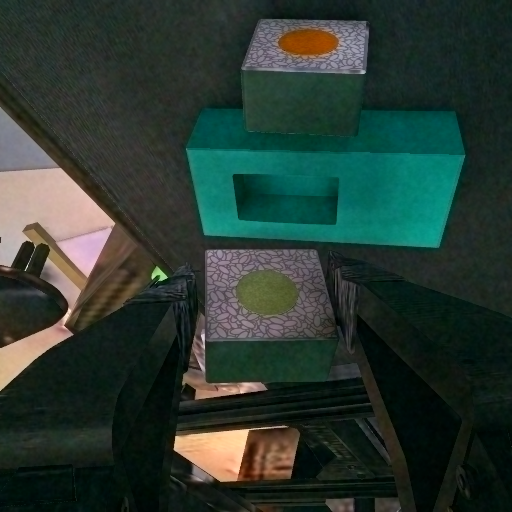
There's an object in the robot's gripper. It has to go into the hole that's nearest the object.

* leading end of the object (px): (259, 270)
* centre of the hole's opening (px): (285, 200)
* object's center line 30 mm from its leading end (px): (267, 342)
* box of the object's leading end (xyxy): [204, 247, 317, 292]
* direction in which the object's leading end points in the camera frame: [-0.07, -0.69, 0.72]
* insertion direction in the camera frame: [0.15, -0.73, 0.67]
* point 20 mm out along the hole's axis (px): (279, 236)

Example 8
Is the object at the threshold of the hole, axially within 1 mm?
no
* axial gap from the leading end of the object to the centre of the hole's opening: 34.6 mm
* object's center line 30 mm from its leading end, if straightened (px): (244, 346)
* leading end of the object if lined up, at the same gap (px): (274, 267)
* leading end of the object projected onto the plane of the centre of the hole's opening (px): (272, 203)

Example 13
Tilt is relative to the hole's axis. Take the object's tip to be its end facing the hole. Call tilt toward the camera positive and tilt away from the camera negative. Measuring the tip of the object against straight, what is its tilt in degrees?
-5°

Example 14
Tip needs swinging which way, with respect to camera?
Toward the camera.

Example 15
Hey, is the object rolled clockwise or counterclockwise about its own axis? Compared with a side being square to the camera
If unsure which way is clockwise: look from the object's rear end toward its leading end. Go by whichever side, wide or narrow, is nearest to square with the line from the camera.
clockwise

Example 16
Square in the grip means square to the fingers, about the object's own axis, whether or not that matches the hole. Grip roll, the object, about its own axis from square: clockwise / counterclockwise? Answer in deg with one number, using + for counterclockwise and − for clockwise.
-5

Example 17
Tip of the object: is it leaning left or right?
Left.

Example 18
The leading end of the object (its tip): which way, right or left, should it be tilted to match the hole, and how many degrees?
Right, 12°

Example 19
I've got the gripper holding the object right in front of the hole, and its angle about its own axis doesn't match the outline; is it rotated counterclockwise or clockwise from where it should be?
It's rotated 8° clockwise from where it should be.

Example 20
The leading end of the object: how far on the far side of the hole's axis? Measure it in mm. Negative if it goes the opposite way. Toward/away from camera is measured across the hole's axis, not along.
3.1
